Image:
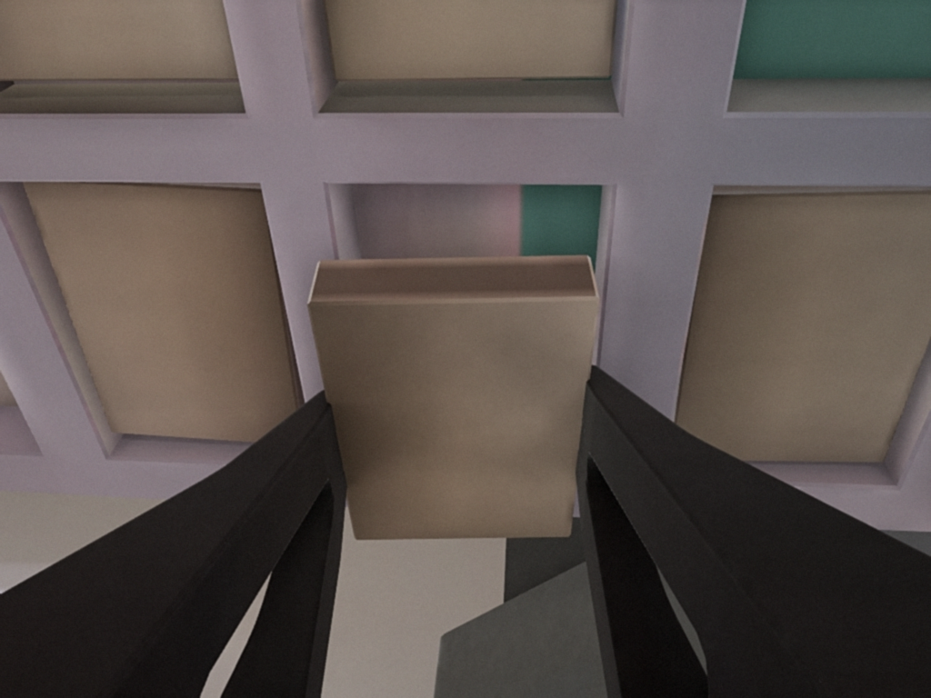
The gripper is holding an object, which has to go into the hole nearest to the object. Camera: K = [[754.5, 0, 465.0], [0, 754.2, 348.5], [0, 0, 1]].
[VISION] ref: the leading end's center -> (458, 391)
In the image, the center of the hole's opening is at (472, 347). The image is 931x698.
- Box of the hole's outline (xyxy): [325, 183, 615, 475]
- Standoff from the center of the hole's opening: 4.8 mm
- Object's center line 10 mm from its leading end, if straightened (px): (453, 434)
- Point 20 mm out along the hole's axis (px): (463, 432)
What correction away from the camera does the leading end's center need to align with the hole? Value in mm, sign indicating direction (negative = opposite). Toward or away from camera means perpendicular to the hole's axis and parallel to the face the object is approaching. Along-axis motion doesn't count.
-5.5
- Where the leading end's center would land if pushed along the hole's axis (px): (461, 372)
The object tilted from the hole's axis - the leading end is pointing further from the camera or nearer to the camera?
Nearer
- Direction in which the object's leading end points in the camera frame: [0.00, -0.66, 0.75]
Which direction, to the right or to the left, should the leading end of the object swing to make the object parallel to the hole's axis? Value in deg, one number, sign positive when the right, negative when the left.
5.0
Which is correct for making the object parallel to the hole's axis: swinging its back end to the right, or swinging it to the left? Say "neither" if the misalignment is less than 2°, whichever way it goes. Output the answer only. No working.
Left
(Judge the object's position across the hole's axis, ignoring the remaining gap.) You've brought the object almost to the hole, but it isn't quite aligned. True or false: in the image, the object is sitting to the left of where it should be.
True
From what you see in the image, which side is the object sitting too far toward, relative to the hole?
The left
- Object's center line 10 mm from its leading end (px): (458, 438)
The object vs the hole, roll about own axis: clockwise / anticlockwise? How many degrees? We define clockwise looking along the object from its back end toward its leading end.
Clockwise, 0.7°
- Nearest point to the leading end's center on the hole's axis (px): (470, 366)
